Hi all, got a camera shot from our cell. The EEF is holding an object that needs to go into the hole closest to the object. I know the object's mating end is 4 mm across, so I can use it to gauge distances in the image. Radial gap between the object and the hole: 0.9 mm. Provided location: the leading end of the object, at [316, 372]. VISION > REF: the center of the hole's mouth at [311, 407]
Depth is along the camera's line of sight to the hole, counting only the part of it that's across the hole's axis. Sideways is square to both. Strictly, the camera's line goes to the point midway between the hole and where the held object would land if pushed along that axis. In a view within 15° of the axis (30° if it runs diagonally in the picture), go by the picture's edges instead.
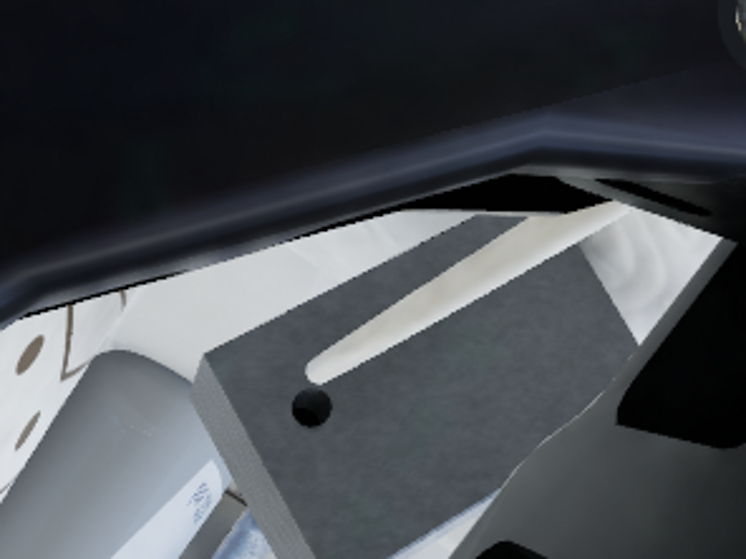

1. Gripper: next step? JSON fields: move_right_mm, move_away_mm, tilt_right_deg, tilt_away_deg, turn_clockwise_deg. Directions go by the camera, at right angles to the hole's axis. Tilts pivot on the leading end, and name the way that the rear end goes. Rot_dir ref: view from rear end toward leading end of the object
{"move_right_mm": 1.9, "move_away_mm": 1.7, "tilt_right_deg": -13, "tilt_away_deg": -6, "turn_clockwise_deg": 0}
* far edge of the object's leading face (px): [322, 361]
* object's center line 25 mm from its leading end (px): [392, 326]
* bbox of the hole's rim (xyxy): [291, 388, 331, 427]
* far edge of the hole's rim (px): [321, 390]
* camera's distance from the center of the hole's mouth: 26.5 cm
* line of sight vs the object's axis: 25°
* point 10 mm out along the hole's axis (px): [321, 390]
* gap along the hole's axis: 22.7 mm
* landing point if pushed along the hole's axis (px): [294, 411]
